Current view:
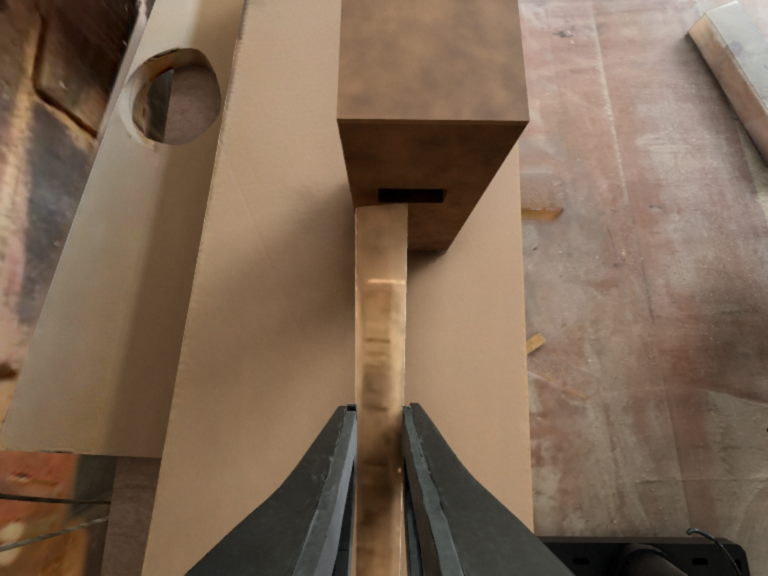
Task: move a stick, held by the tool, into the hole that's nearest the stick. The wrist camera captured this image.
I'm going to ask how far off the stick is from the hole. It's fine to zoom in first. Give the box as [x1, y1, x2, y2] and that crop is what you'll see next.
[270, 180, 550, 460]
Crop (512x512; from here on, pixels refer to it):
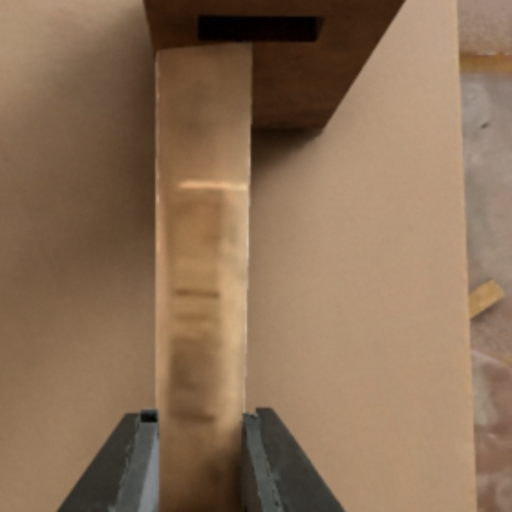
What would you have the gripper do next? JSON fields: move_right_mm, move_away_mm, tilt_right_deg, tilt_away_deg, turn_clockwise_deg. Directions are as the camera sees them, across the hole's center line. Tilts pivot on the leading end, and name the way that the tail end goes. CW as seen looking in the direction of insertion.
{"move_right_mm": 9.1, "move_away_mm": -1.2, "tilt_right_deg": 0, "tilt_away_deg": -6, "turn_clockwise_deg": 0}
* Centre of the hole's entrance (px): (258, 29)
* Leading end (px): (206, 44)
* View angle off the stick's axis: 70°
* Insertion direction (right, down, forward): [0.01, -0.98, 0.20]
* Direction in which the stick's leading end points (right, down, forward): [-0.01, -1.00, 0.10]
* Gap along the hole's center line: 2 mm
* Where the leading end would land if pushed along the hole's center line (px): (206, 33)
